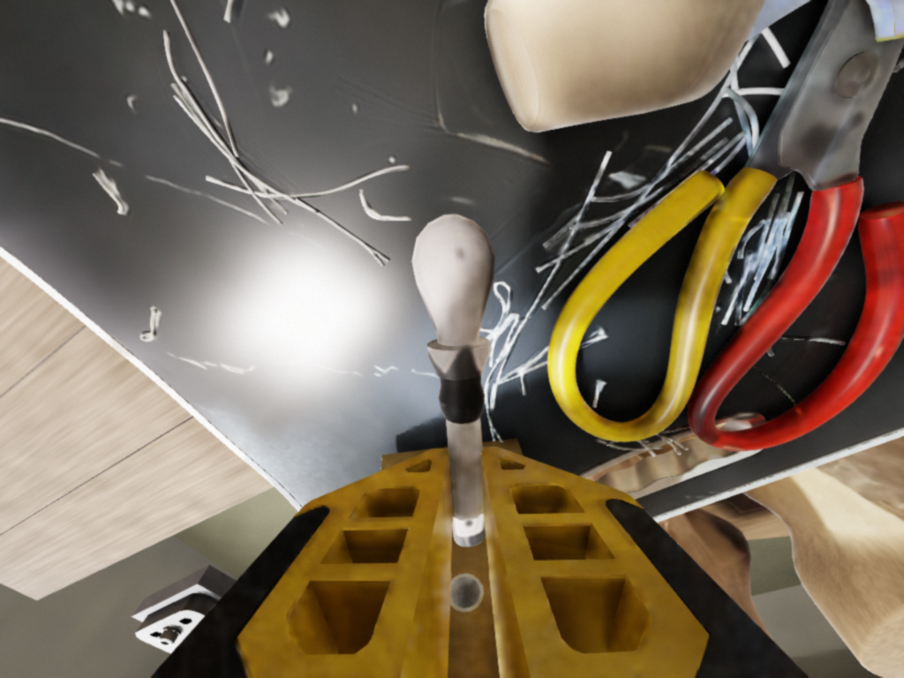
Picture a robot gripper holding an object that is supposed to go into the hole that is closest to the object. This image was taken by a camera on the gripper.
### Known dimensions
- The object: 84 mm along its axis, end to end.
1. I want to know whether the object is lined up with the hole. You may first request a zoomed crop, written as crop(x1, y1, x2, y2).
crop(310, 388, 600, 678)
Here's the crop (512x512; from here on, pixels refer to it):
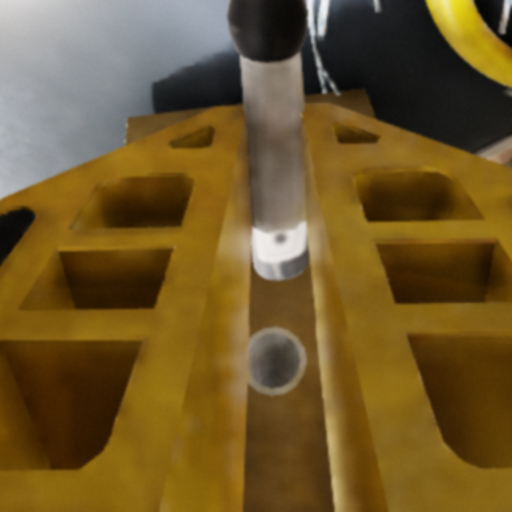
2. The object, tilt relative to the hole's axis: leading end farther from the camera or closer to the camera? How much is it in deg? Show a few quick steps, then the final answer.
If it were straight, the object would be seen about 32° from end-on
It's seen about 43° from end-on
Its rear end leans 43 - 32 = 11° farther from the camera, so its leading end points closer to the camera
Final answer: Closer, 11°
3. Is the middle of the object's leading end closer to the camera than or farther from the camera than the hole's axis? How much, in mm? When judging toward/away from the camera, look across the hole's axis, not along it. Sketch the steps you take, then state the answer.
Leading end at (281,269), hole at (273,359)
Gap along the axis ≈ 31.1 mm
Pushed straight in, it lands at (288,377)
Its miss has a component of 18.5 px closer to the camera
Scale that way ≈ 6.27 px/mm
Offset = 18.5 / 6.27 = 3.0 mm
Final answer: Closer, 3.0 mm
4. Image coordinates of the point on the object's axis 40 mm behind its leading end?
(270,36)
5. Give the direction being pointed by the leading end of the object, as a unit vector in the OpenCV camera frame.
[0.05, 0.96, 0.28]
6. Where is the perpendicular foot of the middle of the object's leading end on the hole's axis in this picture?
(264,252)
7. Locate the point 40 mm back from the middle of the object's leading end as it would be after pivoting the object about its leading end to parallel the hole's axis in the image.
(268,71)
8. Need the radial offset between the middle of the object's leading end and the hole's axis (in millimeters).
3.9 mm
